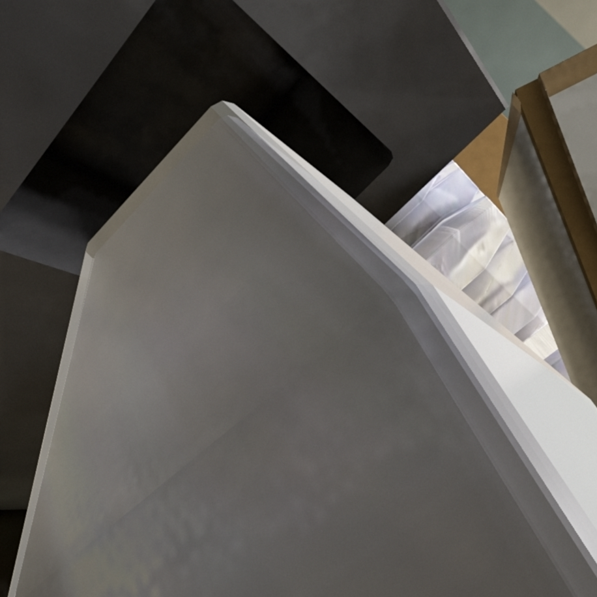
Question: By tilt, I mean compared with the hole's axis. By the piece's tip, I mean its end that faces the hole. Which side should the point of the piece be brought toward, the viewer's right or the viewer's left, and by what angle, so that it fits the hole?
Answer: The viewer's left, 3°

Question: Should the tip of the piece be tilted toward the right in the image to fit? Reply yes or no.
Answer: no

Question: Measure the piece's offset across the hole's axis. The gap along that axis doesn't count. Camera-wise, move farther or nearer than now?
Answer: Nearer

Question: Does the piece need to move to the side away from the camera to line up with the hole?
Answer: No
